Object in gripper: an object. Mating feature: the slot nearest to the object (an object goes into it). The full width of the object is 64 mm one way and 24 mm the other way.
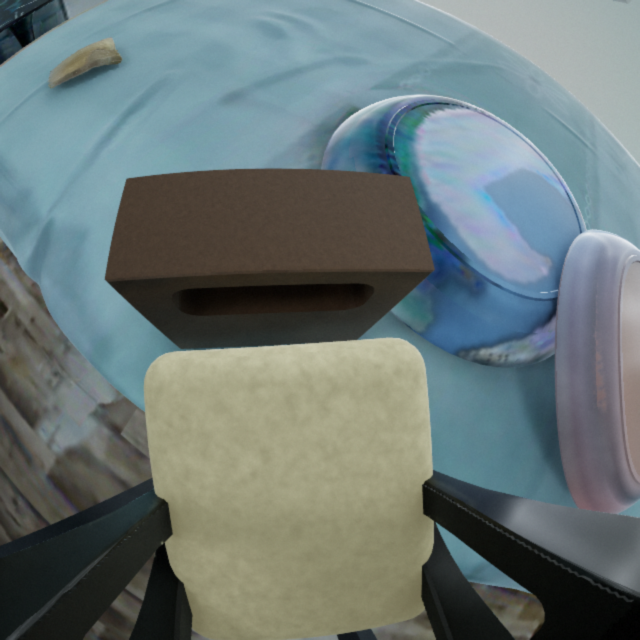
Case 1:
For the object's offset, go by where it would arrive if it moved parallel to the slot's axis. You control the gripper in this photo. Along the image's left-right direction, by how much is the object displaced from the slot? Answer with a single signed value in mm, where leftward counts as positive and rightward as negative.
-1.7 mm

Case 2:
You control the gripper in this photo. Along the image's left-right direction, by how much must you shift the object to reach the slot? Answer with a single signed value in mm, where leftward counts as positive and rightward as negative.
+1.7 mm

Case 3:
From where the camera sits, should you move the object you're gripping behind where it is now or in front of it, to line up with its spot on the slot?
Behind

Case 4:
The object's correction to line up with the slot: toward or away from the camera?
Away

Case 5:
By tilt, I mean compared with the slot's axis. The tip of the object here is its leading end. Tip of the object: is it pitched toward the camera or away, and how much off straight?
Toward, 6°
